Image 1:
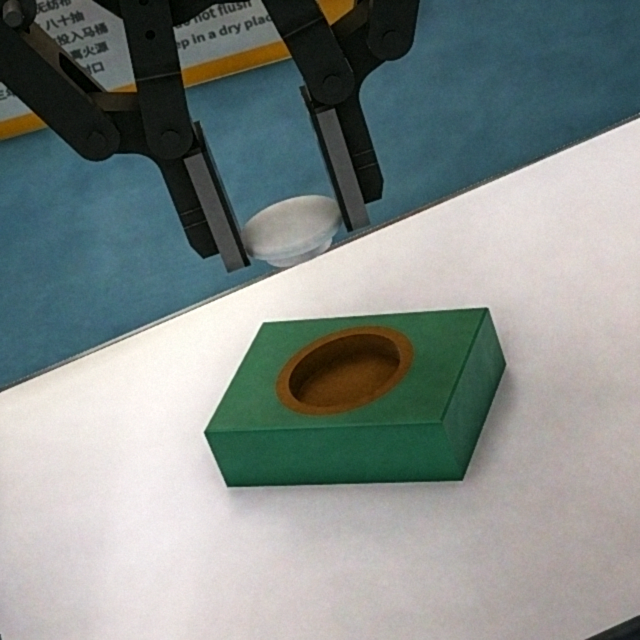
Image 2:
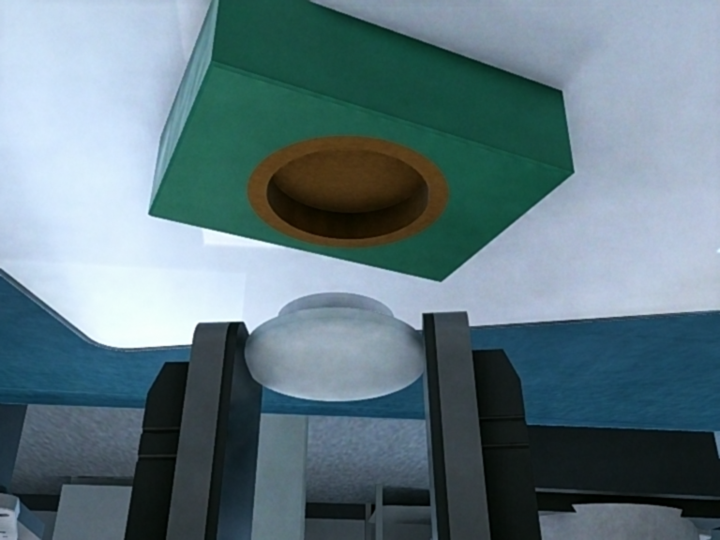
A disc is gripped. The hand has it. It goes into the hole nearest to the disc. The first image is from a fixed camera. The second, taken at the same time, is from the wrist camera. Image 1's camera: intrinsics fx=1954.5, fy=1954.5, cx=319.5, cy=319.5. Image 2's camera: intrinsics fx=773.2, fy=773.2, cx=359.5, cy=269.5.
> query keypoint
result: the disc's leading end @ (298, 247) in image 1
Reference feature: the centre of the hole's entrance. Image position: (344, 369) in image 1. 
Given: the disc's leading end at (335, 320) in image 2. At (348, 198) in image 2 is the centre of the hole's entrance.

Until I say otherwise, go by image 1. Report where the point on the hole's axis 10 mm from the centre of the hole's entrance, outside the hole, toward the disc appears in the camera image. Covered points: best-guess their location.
(333, 341)
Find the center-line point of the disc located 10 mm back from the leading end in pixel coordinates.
(287, 217)
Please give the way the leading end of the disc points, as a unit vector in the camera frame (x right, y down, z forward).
[0.29, 0.83, 0.48]
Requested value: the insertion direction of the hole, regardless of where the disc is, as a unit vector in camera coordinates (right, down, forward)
[0.30, 0.80, 0.53]
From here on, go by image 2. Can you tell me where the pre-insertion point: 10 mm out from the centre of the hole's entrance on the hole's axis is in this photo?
(347, 241)
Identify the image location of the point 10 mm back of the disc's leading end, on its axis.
(335, 377)
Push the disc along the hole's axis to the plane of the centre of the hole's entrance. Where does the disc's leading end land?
(340, 155)
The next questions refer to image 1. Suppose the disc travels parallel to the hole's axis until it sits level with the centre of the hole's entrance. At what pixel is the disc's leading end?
(334, 343)
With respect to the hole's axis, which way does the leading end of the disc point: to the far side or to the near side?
near side
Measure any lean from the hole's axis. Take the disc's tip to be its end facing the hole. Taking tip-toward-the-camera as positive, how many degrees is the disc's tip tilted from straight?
3 degrees
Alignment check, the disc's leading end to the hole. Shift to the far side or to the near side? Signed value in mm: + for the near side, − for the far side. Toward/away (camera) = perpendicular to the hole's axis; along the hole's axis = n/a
14
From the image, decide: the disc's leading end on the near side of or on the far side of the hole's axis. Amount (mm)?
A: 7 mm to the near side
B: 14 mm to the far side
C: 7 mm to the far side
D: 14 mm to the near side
B
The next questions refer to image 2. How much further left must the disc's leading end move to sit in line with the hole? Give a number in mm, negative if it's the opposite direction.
-2
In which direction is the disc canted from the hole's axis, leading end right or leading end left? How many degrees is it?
left, 1°
